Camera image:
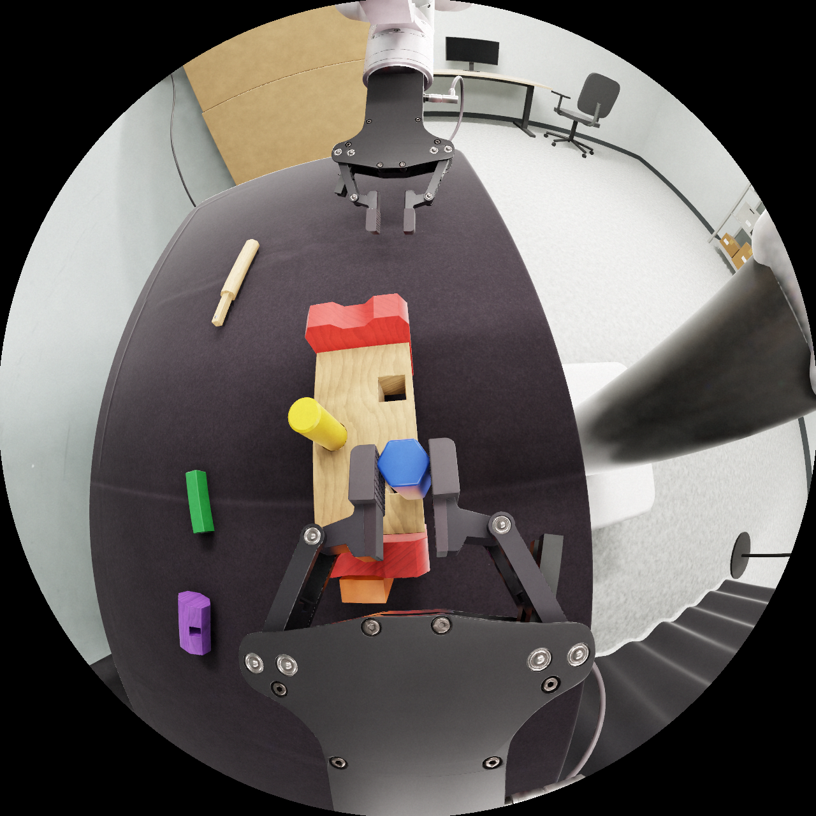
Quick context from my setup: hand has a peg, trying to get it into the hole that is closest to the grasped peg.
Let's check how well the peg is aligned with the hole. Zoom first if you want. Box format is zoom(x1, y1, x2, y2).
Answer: zoom(380, 420, 490, 530)
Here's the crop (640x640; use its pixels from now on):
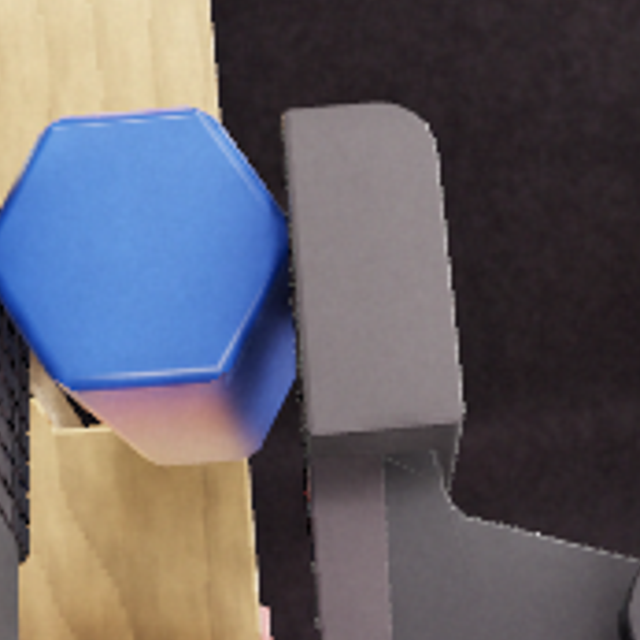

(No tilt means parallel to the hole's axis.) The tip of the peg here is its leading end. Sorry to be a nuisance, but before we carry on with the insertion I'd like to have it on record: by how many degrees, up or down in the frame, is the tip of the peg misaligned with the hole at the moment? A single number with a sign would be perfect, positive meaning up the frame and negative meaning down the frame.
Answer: -4°

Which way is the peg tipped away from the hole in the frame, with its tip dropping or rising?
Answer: dropping

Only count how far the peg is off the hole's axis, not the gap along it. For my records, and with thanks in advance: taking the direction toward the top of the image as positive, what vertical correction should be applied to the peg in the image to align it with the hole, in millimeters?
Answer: +4 mm

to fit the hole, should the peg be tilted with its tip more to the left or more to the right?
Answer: left

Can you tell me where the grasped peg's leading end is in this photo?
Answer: [197, 375]

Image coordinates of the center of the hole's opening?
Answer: [102, 339]

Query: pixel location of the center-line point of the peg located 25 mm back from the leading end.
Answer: [174, 329]

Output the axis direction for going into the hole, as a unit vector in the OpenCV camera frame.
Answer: [0.05, 0.32, 0.95]

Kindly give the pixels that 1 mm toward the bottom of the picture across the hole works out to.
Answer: 11.2

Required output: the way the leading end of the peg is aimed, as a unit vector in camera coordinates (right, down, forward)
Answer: [0.08, 0.39, 0.92]

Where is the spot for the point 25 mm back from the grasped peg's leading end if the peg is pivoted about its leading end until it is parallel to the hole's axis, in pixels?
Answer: [185, 356]
